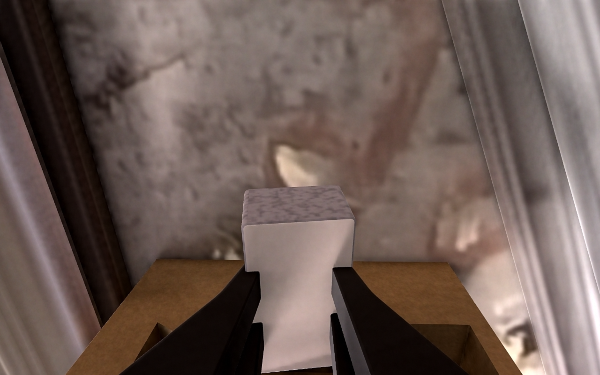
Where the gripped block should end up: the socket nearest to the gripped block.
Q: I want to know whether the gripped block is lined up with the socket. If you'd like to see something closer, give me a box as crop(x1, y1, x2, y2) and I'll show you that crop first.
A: crop(120, 85, 410, 375)
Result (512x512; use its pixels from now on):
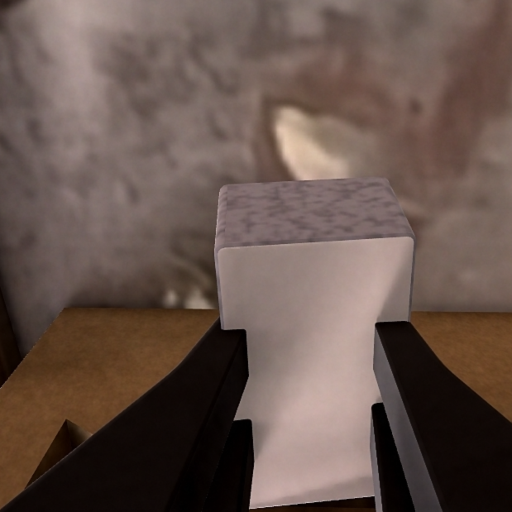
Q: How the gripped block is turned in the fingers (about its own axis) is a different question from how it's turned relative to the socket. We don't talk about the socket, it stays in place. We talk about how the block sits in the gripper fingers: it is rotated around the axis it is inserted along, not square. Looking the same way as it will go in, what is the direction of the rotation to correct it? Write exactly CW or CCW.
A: CW
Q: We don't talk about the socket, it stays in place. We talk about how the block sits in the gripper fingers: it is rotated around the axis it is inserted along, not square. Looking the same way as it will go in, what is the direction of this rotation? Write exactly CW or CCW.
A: CCW
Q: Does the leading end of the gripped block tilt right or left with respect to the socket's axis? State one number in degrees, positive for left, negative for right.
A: 0
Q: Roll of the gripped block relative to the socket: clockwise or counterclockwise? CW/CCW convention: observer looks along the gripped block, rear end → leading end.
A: counterclockwise
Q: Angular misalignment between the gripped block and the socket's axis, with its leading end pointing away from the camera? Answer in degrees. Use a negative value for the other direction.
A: 6
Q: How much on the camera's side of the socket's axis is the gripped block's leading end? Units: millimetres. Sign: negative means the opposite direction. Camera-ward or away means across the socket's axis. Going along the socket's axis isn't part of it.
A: 5
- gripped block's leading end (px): (313, 458)
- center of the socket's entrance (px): (312, 458)
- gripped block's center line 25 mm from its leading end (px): (312, 363)
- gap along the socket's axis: 5 mm
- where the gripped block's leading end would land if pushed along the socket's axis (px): (313, 478)
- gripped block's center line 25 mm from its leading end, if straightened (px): (311, 355)
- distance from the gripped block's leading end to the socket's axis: 5 mm
